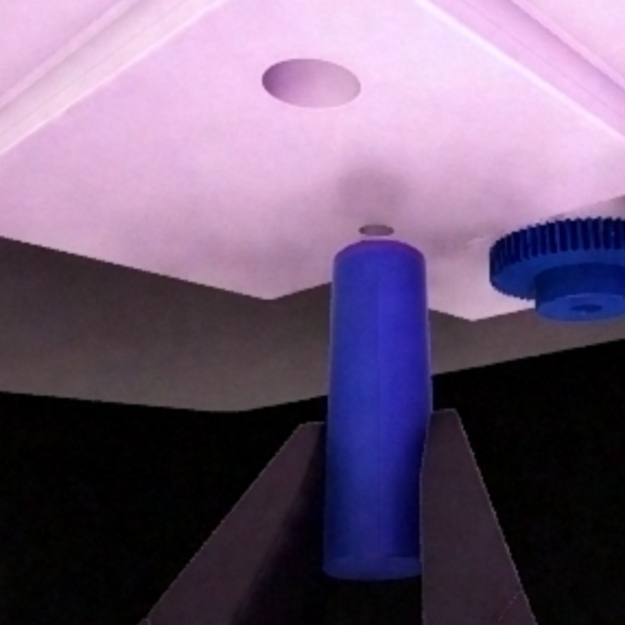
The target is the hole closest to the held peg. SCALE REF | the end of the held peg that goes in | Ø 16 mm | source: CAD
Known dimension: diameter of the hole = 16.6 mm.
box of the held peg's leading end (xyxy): [332, 237, 425, 285]
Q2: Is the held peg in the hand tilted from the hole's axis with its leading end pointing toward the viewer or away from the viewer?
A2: away
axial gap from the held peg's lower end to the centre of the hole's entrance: 30 mm
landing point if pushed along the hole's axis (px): (382, 111)
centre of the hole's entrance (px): (311, 85)
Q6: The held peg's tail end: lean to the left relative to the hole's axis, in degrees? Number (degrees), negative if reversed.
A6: -1
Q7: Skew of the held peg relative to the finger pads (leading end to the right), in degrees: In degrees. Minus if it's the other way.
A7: -1
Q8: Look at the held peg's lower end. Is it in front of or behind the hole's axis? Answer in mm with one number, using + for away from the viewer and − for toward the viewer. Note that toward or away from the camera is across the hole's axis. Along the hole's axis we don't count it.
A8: 7
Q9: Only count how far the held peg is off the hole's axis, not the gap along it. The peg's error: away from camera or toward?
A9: Away from the camera.
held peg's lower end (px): (379, 262)
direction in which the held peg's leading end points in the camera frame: [-0.07, -0.82, 0.56]
